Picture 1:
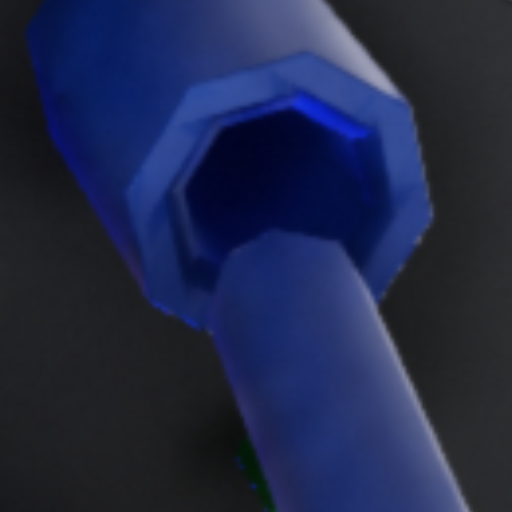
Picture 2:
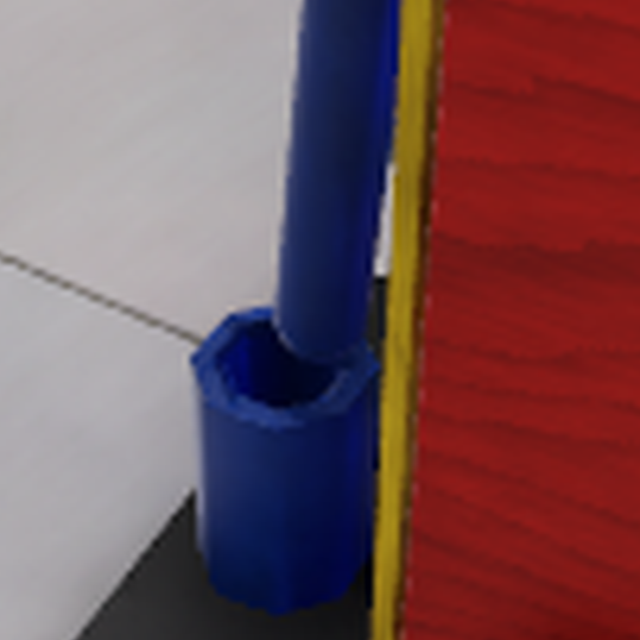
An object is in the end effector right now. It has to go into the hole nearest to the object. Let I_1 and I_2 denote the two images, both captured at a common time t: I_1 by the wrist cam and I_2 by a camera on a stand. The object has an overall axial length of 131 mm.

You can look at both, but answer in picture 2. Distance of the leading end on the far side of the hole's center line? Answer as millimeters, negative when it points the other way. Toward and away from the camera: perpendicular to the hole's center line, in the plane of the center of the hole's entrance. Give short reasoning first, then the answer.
Picture 2: leading end at (318, 338), hole at (285, 360)
Picture 1: leading end at (278, 282), hole at (280, 206)
Let g be the gap along the axis, d the offset away from picture 2's camera, and s the offset to the right in picture 2
s ≈ 3.3 mm
In picture 2 it looks 2.2 mm out along the axis: 0.72 g + 0.7 d - 0.01 s = 2.2
In picture 1 it looks -2.7 mm across the axis (right is positive): 0.8 d - 0.6 s = -2.7
Solving: g = 4.0 mm, d = -0.9 mm
Final answer: -0.9

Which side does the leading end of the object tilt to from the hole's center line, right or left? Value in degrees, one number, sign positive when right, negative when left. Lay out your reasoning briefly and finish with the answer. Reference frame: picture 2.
Leading end at (318, 338)
30 mm back along its center line: (345, 113)
If it were straight, that would be at (322, 100)
The difference has a component of 23.1 px right
At about 11.26 px/mm, that's 23.1 / 11.26 = 2.1 mm
Its rear end leans asin(2.1 / 30) = 4° that way, so its leading end points left
Final answer: -4

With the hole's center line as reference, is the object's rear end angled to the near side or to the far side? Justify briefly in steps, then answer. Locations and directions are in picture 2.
If it were straight, the object would be seen about 46° from end-on
It's seen about 43° from end-on
Its rear end leans 46 - 43 = 3° to the near side, so its leading end points to the far side
Final answer: near side

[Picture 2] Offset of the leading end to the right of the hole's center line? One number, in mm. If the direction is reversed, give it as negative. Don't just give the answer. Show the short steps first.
Leading end at (318, 338), hole at (285, 360)
Gap along the axis ≈ 3.9 mm
Pushed straight in, it lands at (318, 365)
Its miss has a component of 33.0 px right
Scale that way ≈ 9.89 px/mm
Offset = 33.0 / 9.89 = 3.3 mm
Final answer: 3.3
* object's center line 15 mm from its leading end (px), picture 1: (325, 397)
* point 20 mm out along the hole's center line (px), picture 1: (369, 332)
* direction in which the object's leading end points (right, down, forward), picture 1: [-0.19, -0.49, 0.85]
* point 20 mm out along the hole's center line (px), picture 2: (285, 211)
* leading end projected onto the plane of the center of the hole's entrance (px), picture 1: (262, 258)

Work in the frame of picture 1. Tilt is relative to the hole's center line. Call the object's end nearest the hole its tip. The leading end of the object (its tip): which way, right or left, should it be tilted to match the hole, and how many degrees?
Left, 4°
